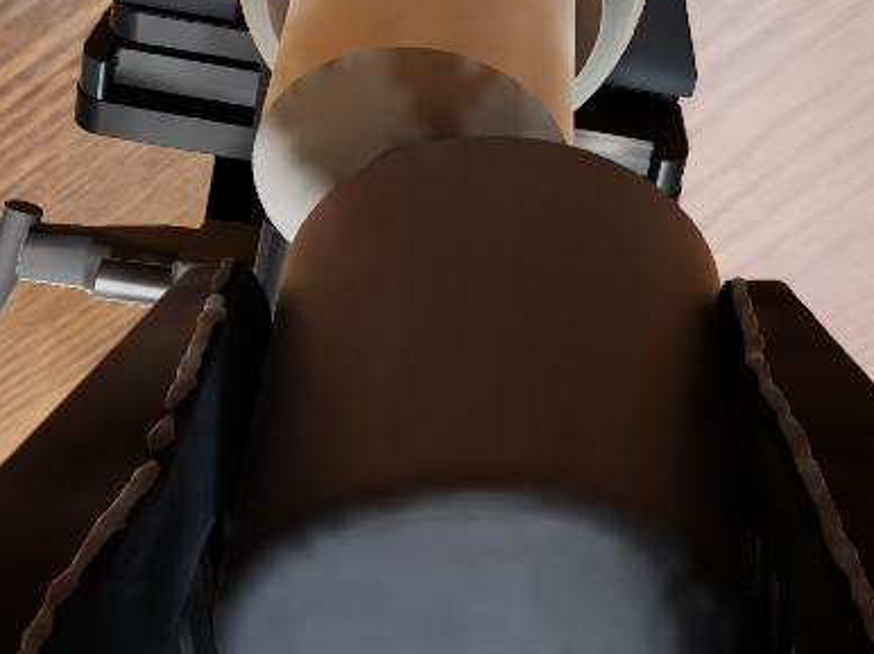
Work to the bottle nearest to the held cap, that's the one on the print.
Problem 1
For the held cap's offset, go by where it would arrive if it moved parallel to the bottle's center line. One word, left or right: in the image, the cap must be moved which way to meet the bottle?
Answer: left
